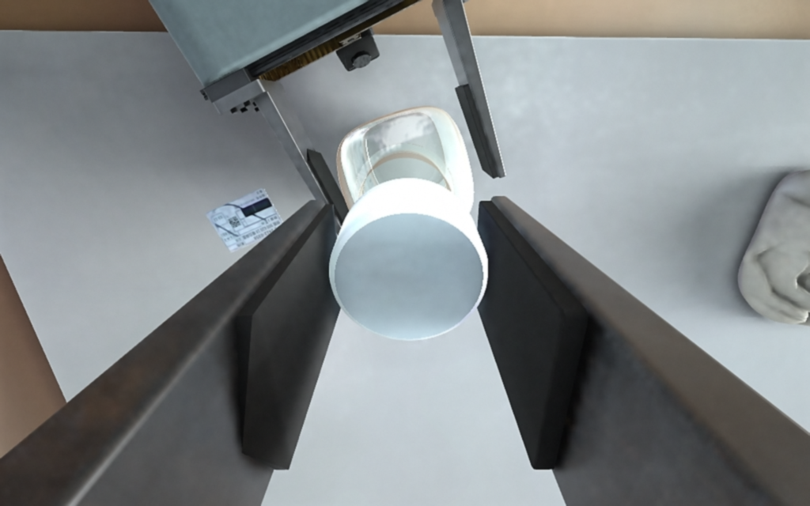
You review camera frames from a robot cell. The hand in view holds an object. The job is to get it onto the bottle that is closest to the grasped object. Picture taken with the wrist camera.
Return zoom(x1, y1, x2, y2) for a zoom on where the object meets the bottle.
zoom(290, 120, 510, 340)
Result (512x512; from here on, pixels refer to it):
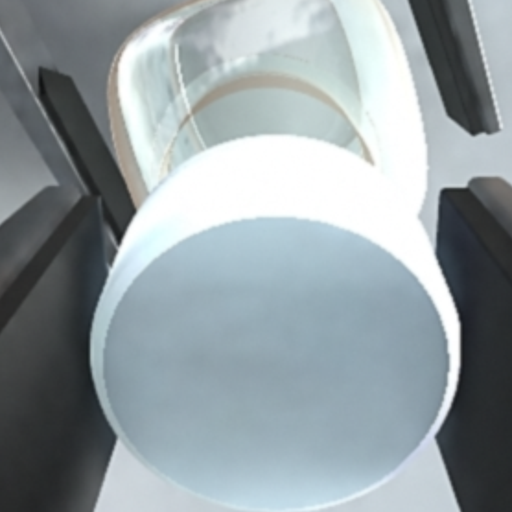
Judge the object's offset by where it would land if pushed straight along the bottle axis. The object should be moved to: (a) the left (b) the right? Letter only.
a
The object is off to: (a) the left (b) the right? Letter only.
b
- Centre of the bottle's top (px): [268, 202]
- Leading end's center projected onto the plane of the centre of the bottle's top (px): [272, 233]
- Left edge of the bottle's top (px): [155, 202]
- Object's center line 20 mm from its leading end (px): [275, 375]
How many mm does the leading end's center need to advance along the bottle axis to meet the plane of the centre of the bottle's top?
Hard to tell when looking along the axis: about 18 to 31 mm. A side view would help.
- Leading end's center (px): [275, 285]
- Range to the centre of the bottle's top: 11.8 cm
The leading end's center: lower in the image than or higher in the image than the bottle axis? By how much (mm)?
Lower, 4.7 mm
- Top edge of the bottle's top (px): [268, 86]
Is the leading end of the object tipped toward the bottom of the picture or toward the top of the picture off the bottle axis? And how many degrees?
Up, 7 deg
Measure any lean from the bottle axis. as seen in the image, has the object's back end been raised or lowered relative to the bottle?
it's been lowered.
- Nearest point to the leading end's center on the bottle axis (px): [269, 248]
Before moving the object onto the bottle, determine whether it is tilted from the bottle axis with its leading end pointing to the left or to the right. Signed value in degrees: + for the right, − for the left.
1
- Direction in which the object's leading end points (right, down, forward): [0.01, -0.47, 0.88]
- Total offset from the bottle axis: 4.8 mm
